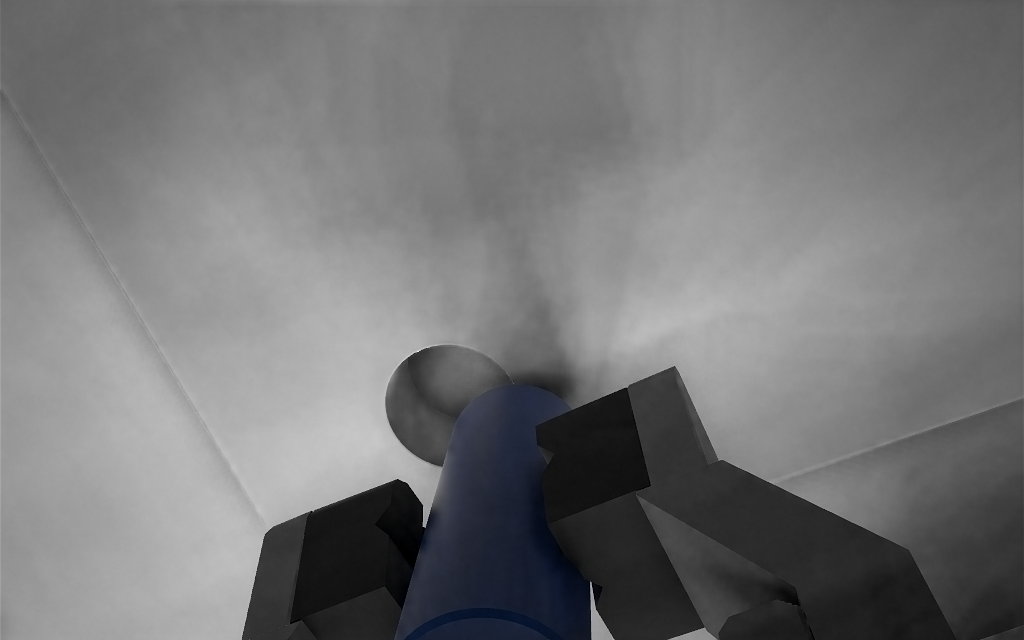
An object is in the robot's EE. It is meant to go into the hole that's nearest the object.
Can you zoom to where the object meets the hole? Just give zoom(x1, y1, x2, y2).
zoom(290, 60, 830, 600)
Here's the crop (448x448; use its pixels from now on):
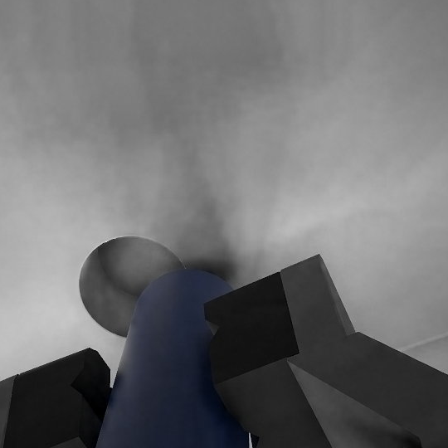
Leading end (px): (189, 320)
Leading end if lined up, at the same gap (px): (128, 305)
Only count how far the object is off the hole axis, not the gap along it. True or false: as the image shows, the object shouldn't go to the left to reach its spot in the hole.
False
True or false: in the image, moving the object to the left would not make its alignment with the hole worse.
True
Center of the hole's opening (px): (134, 289)
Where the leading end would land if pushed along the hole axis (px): (193, 303)
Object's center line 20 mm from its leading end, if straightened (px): (172, 396)
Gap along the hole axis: 5.5 mm
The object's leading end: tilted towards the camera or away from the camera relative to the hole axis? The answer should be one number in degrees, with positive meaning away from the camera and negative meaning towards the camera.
5
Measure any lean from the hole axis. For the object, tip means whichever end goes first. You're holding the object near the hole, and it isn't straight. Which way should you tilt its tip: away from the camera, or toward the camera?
toward
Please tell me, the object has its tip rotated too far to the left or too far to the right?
Too far to the left.
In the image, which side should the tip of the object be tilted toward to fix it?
Right
